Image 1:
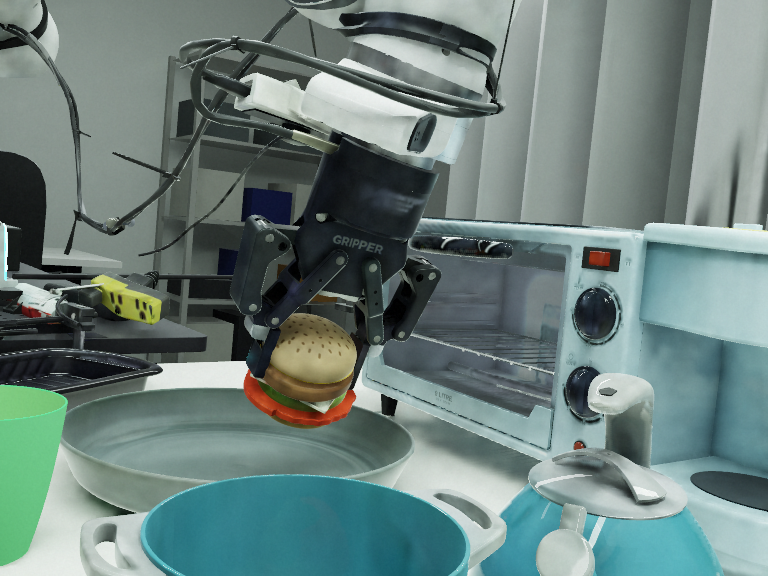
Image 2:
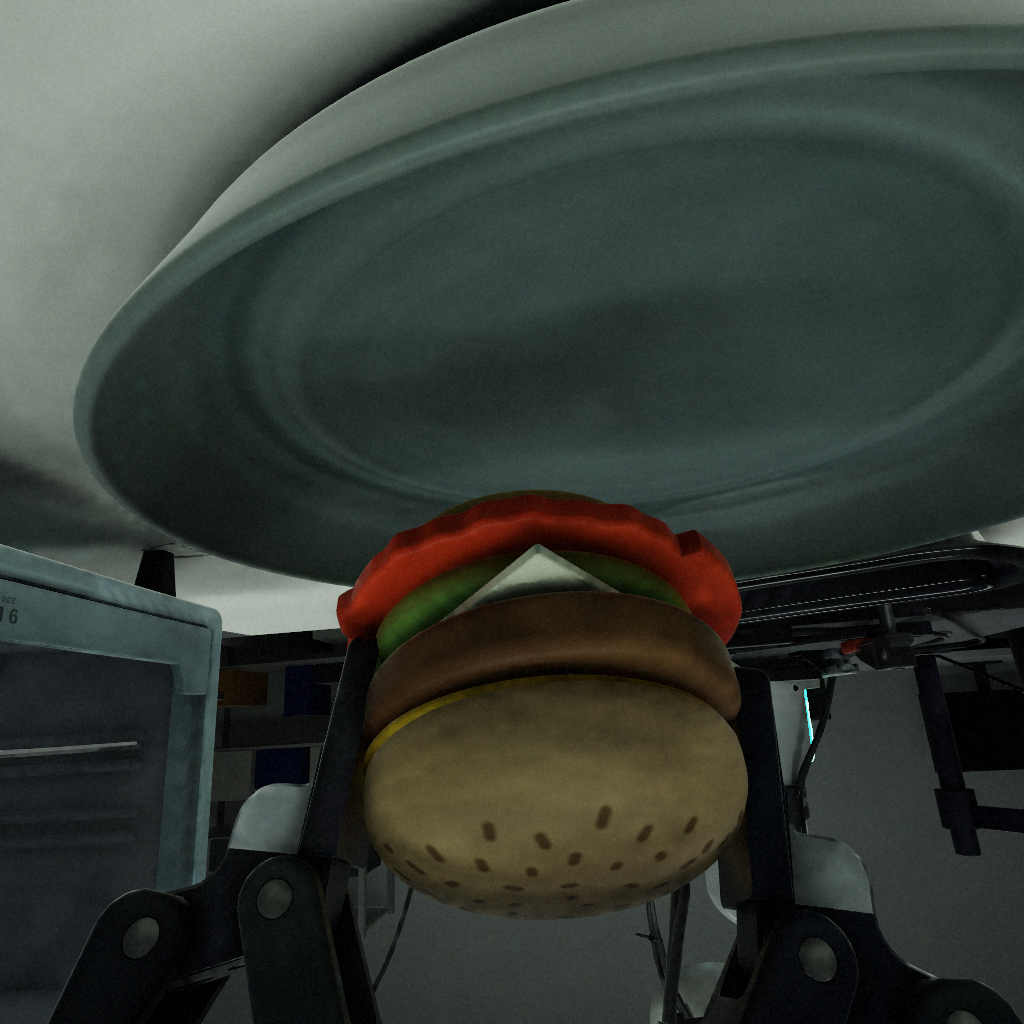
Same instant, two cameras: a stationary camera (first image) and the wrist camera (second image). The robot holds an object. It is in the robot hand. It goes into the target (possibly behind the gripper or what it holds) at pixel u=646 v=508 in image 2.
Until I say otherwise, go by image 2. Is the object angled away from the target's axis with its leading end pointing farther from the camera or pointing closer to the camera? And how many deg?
Farther, 25 degrees
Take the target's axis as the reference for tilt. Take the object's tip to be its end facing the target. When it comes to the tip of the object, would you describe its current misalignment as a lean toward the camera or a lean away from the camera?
Away
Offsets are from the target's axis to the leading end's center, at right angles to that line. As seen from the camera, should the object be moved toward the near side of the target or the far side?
far
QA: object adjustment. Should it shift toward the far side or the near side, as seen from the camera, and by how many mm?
Far side, 21.1 mm
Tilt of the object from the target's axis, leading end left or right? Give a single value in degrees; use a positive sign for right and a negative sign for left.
-3
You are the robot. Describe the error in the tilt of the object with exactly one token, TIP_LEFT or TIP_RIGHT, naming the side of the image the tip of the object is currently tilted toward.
TIP_LEFT
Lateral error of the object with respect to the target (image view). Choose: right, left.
Left
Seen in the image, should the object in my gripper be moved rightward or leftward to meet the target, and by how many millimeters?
Rightward, 30.3 mm
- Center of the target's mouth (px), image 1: (242, 425)
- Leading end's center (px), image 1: (296, 403)
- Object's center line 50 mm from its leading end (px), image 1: (312, 346)
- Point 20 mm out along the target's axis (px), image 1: (244, 398)
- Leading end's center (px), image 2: (525, 577)
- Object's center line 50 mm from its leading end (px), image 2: (543, 807)
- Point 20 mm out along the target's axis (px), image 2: (655, 584)
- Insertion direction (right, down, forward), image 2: [-0.05, -0.95, 0.29]
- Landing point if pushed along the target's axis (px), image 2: (520, 493)
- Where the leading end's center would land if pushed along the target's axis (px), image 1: (293, 430)
